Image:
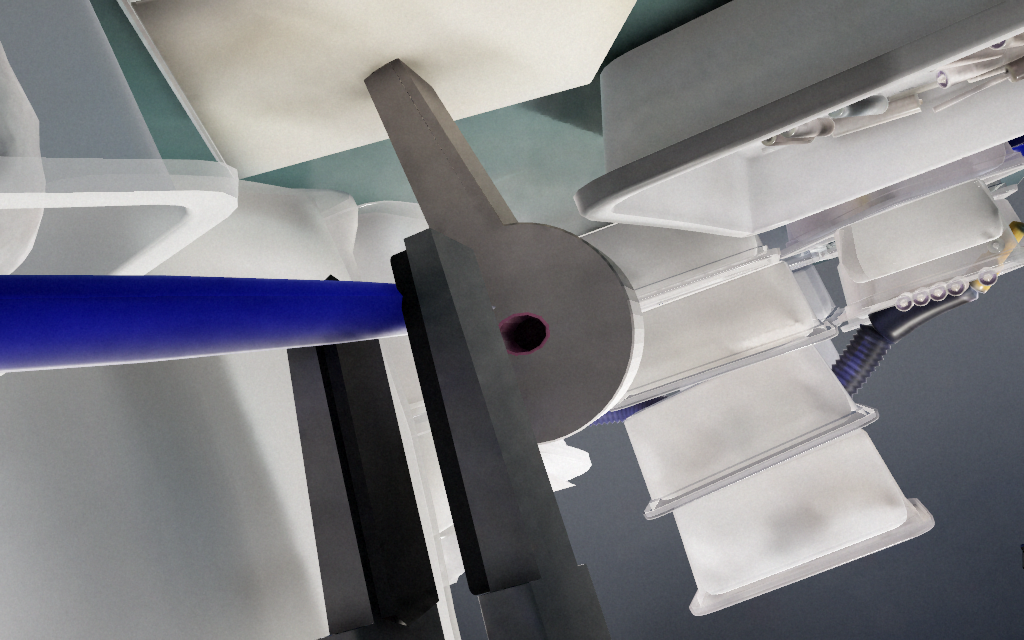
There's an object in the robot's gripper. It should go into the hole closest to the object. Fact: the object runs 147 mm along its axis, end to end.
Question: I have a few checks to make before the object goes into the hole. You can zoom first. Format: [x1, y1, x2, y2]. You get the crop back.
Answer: [440, 250, 600, 410]
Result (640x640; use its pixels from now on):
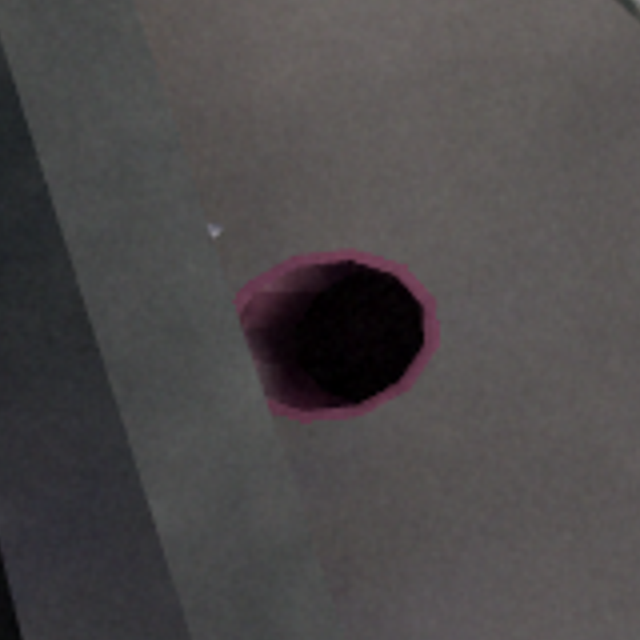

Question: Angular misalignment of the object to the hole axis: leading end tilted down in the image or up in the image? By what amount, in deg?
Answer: Hard to tell from this view: somewhere between 25.0 degrees up and 16.0 degrees down. I'd look again from closer, or from another side.

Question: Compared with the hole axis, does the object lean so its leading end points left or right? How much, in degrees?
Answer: Hard to tell from this view: somewhere between 11.0 degrees left and 30.0 degrees right. A closer look or another angle would help.

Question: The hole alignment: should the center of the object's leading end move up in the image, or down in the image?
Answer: Down

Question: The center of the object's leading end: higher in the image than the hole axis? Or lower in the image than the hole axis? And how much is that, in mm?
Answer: Higher, 4.9 mm

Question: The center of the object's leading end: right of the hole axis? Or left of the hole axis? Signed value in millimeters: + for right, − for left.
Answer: 0.2

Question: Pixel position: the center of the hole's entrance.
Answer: [327, 335]

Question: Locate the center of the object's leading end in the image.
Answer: [214, 230]

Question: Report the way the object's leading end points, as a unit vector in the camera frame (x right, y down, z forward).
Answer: [0.33, -0.03, 0.94]

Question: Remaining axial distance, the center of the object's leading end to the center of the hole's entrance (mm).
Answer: Unclear when looking along the axis: roughly 18 to 38 mm. A look from the side would help.

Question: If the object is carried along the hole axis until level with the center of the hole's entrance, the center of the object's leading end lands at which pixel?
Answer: [330, 242]

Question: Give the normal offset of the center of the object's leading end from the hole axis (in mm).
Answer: 4.9 mm
